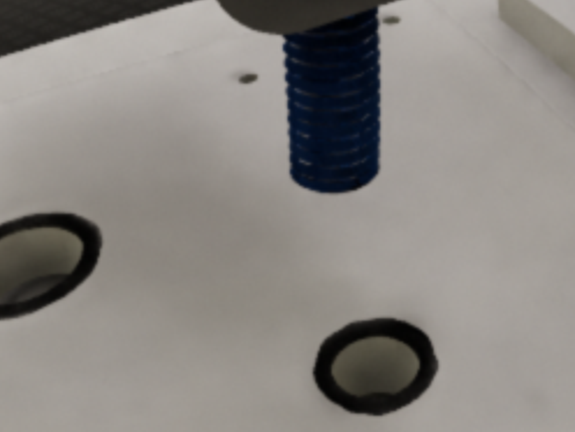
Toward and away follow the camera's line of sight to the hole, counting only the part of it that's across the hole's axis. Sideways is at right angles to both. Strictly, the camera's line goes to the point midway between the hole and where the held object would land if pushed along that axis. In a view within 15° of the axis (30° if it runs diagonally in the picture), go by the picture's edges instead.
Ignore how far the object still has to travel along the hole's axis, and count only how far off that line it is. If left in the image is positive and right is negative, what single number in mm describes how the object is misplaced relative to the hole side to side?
+2.2 mm

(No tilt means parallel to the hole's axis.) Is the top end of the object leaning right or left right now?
Right

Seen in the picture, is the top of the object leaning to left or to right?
right

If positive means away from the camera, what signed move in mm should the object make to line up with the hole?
-2.9 mm

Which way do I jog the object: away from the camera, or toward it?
toward

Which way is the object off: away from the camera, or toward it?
away
